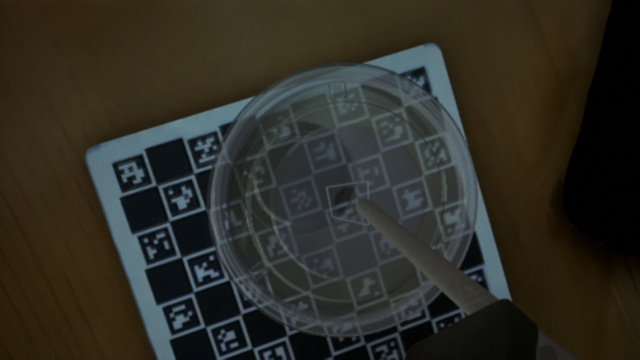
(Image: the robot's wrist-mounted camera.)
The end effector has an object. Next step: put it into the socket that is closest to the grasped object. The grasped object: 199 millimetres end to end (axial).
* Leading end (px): (364, 206)
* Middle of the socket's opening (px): (353, 202)
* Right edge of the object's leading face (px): (372, 206)
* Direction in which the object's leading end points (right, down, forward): [-0.11, -0.11, 0.99]

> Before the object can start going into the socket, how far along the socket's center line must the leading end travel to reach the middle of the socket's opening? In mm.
Hard to tell when looking along the axis: roughly 0 to 17 mm. A look from the side would settle it.
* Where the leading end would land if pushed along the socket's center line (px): (362, 205)

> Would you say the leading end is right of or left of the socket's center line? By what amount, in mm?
3.5 mm right

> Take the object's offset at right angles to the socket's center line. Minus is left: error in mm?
3.5 mm

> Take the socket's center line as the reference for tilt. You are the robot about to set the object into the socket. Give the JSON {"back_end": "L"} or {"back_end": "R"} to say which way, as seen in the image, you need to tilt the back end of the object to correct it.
{"back_end": "R"}

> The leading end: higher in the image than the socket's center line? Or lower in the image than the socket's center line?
Lower

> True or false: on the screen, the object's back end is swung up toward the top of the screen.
False

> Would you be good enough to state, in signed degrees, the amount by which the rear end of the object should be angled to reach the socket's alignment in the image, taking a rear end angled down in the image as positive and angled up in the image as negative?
-3°
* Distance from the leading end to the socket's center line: 3.7 mm
